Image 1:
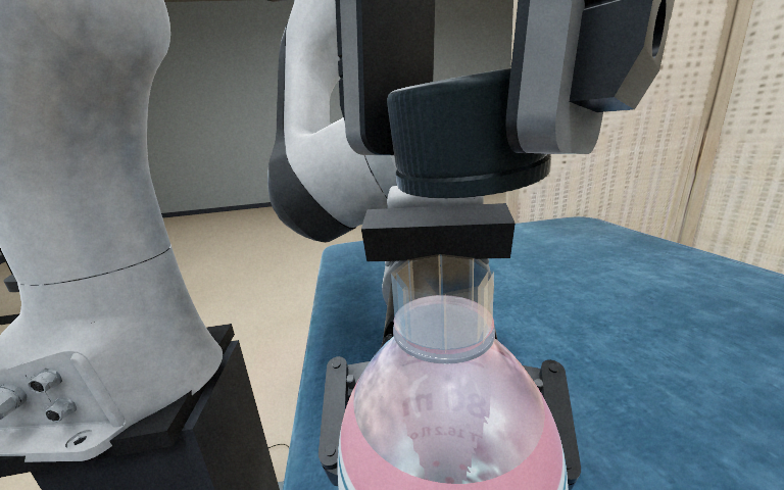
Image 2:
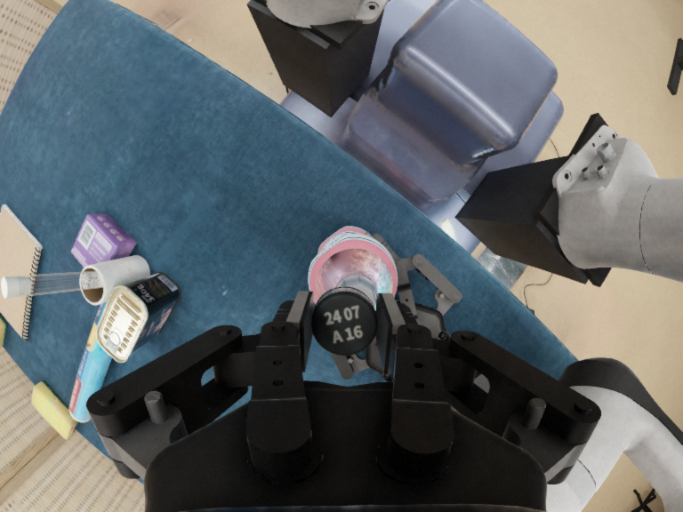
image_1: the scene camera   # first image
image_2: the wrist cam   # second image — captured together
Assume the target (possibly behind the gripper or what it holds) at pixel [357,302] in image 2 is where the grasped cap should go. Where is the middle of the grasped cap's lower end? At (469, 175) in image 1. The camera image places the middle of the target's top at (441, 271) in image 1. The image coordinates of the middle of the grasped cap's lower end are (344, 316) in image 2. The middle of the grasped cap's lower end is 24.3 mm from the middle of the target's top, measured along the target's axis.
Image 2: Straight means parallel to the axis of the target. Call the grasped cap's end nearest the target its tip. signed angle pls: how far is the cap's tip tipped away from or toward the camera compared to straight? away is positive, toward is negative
+7.3°

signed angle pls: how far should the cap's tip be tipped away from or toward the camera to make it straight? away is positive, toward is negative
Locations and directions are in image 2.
-7.3°

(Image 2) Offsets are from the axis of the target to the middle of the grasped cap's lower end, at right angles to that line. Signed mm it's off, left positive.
8 mm

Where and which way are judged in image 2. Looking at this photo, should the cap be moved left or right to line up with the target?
It should be moved right.
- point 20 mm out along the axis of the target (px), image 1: (439, 193)
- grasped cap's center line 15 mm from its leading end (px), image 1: (465, 99)
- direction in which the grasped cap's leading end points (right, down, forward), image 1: [0.16, 0.90, 0.41]
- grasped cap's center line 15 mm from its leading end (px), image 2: (344, 323)
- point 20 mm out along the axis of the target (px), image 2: (359, 313)
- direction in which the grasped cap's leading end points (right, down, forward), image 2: [0.00, -0.02, 1.00]
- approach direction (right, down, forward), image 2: [-0.01, -0.14, 0.99]
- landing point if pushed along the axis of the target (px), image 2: (343, 302)
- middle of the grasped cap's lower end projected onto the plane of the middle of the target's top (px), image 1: (469, 279)
